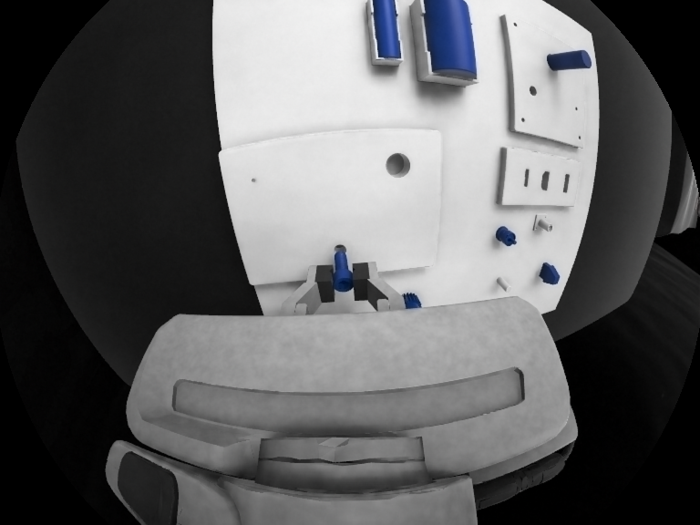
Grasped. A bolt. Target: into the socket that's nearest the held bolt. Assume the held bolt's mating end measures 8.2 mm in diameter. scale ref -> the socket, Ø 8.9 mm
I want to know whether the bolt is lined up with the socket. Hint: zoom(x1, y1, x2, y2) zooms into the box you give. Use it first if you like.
zoom(300, 210, 400, 310)
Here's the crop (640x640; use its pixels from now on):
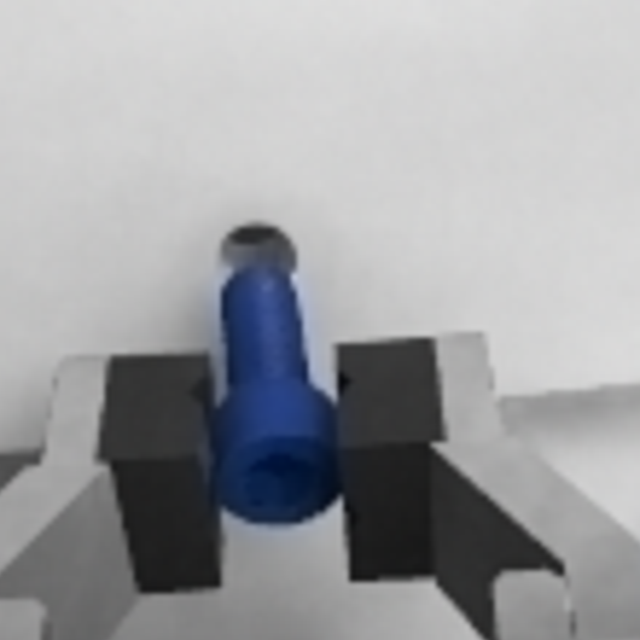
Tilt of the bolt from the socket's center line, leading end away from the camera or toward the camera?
Toward
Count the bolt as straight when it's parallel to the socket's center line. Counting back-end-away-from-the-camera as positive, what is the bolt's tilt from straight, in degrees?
12.0 degrees
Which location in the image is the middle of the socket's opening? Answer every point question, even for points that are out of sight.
(256, 261)
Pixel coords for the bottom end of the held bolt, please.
(258, 295)
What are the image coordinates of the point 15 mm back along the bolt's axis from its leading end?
(270, 389)
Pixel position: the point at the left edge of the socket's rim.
(216, 266)
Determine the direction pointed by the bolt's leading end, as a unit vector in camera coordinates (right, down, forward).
[-0.10, -0.65, 0.75]
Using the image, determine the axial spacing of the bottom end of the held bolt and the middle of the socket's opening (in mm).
11.4
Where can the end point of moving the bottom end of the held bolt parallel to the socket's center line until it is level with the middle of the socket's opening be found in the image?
(253, 249)
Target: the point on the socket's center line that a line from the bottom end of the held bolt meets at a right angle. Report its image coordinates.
(262, 307)
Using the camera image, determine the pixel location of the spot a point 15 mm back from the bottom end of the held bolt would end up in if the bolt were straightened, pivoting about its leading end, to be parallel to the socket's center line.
(267, 364)
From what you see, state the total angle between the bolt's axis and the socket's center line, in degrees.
12.0
